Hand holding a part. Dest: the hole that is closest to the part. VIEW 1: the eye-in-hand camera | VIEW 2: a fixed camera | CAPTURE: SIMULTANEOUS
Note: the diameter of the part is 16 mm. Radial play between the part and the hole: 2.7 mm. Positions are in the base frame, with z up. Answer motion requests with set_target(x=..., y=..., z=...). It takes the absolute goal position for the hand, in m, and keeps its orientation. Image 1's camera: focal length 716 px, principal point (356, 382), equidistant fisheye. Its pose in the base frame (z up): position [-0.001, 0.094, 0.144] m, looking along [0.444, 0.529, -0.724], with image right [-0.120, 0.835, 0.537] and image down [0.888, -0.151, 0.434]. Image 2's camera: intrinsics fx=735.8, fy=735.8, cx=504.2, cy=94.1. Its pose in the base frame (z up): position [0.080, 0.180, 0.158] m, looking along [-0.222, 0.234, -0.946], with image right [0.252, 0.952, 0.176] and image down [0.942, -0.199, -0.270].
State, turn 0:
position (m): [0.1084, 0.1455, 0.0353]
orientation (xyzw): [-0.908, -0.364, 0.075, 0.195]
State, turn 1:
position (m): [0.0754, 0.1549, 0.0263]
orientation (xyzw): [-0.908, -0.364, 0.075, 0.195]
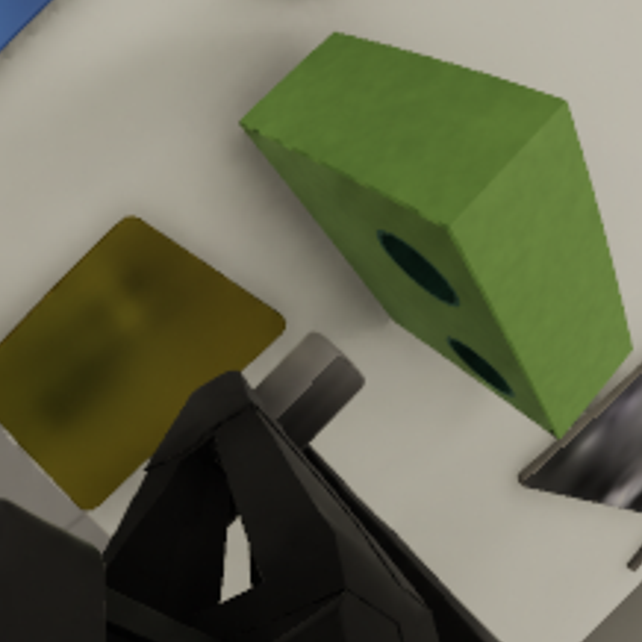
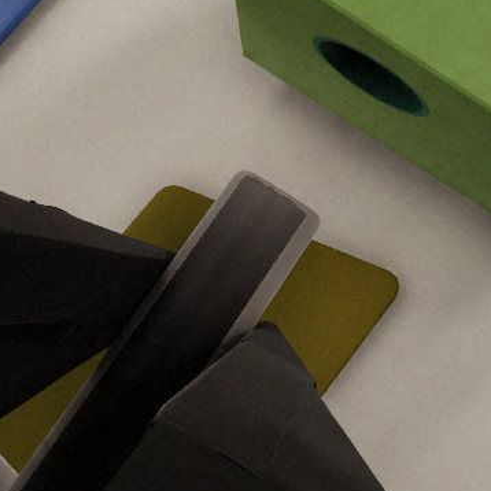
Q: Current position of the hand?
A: [0.0754, 0.1549, 0.0263]
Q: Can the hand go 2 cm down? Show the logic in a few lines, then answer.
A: Now at [0.0754, 0.1549, 0.0263]
Move by [0.0000, 0.0000, -0.0200]
x: 0.0754 + 0.0000 = 0.0754
y: 0.1549 + 0.0000 = 0.1549
z: 0.0263 - 0.0200 = 0.0063
Final answer: set_target(x=0.0754, y=0.1549, z=0.0063)
